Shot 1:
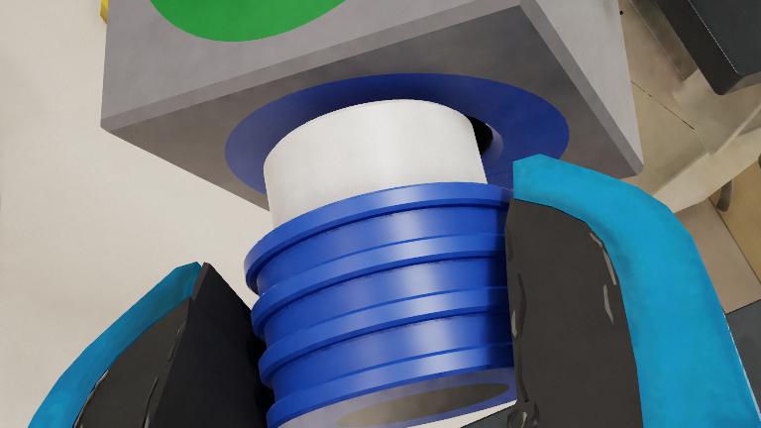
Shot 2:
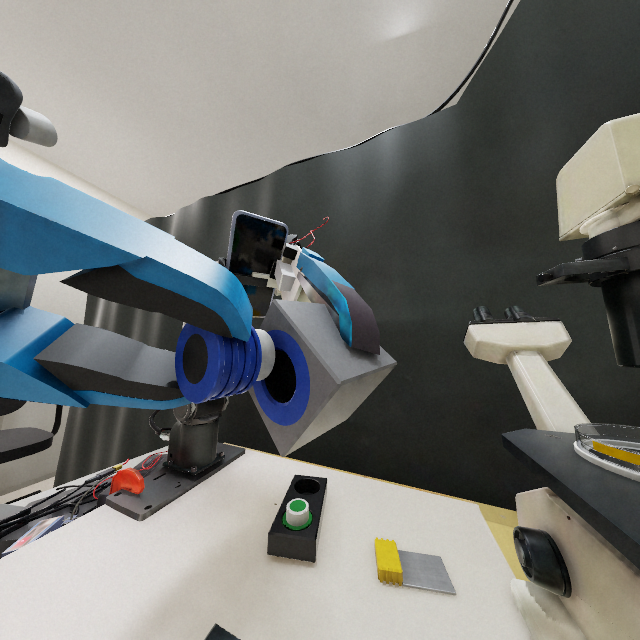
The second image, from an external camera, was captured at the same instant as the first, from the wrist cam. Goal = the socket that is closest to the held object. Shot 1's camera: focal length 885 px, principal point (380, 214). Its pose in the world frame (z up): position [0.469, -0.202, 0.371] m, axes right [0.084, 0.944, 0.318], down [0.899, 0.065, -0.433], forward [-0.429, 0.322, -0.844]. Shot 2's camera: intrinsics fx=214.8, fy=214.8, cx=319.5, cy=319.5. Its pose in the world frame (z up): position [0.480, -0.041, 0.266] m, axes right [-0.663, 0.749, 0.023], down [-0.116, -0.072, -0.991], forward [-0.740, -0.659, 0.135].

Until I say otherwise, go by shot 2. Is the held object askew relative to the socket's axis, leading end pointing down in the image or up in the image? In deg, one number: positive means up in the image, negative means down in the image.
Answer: -2.4

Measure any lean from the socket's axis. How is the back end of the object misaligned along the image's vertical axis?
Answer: Tilted up

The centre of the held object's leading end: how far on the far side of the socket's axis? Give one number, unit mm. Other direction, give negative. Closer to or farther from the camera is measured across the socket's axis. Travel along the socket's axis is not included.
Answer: 7.5

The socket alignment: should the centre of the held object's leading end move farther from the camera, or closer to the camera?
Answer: Closer

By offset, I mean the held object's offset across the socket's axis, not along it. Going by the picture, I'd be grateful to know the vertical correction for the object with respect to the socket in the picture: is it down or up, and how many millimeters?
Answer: Down, 15.4 mm

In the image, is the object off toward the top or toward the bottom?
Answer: Top

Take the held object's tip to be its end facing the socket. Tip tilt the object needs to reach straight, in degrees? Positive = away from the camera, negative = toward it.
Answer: -8.2°

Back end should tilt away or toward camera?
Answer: away

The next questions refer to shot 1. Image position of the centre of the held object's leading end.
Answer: (368, 149)

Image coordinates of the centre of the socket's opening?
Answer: (396, 155)

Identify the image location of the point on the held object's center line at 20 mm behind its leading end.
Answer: (394, 274)

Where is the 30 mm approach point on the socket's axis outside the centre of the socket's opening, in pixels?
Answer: (407, 328)

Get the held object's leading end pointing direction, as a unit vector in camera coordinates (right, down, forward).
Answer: [-0.20, -0.92, 0.35]

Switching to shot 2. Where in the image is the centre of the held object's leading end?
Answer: (258, 354)

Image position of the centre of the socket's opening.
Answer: (276, 376)

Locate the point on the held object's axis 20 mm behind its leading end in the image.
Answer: (229, 356)

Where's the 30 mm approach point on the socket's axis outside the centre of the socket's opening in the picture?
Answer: (229, 387)

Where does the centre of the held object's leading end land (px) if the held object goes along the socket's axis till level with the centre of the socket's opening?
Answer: (266, 353)

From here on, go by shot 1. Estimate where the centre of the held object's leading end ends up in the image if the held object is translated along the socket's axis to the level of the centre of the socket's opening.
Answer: (366, 114)
